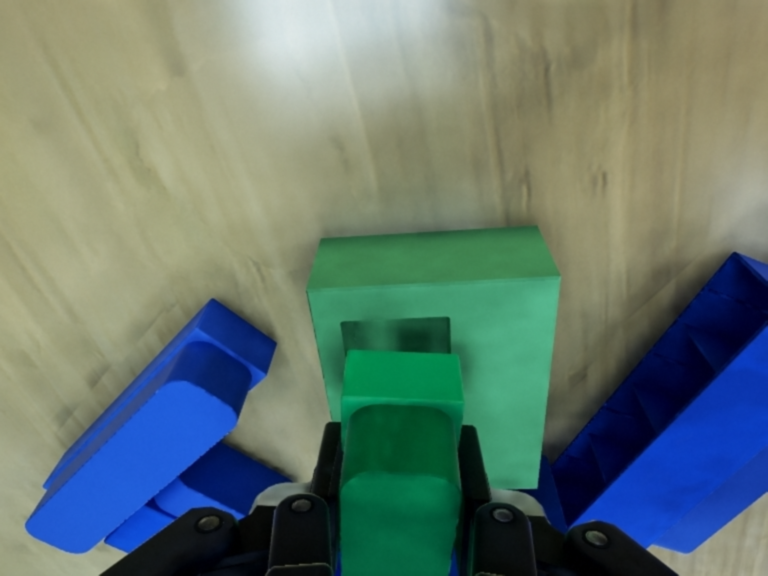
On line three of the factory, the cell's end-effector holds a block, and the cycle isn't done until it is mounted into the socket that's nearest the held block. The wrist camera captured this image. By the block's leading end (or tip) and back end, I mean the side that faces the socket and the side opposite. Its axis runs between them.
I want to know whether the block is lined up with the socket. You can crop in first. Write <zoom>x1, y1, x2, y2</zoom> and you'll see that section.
<zoom>210, 116, 670, 576</zoom>
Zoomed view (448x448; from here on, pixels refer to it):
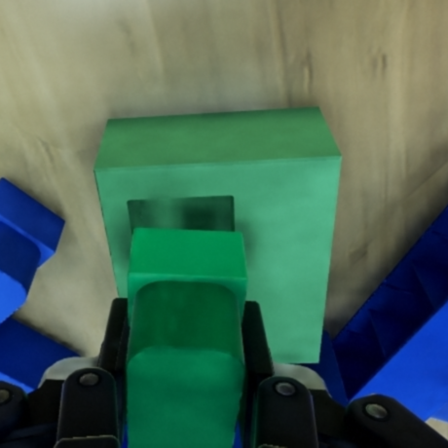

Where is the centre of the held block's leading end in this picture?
[183, 306]

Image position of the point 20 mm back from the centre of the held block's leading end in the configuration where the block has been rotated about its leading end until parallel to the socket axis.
[182, 359]

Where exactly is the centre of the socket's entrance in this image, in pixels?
[186, 273]

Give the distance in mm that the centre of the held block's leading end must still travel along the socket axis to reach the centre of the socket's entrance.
16.1 mm

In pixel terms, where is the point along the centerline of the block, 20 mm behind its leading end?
[182, 359]

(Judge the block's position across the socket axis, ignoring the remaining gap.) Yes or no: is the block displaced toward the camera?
Yes

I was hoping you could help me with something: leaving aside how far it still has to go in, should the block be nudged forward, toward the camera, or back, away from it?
back

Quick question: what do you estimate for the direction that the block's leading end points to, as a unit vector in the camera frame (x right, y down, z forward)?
[0.03, -0.54, 0.84]

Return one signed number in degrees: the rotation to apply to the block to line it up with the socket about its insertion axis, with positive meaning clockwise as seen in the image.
-6

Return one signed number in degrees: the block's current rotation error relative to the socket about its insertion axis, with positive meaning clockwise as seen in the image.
6

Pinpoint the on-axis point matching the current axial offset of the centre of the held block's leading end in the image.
[186, 309]

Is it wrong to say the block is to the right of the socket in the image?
Yes

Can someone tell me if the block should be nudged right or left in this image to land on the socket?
It should be nudged right.

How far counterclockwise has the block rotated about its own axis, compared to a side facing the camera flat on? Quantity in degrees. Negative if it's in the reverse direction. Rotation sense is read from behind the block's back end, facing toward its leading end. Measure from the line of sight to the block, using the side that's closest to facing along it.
-2

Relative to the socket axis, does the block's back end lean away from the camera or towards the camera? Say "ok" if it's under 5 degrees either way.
ok

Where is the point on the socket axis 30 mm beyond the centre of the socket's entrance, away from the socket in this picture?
[185, 346]
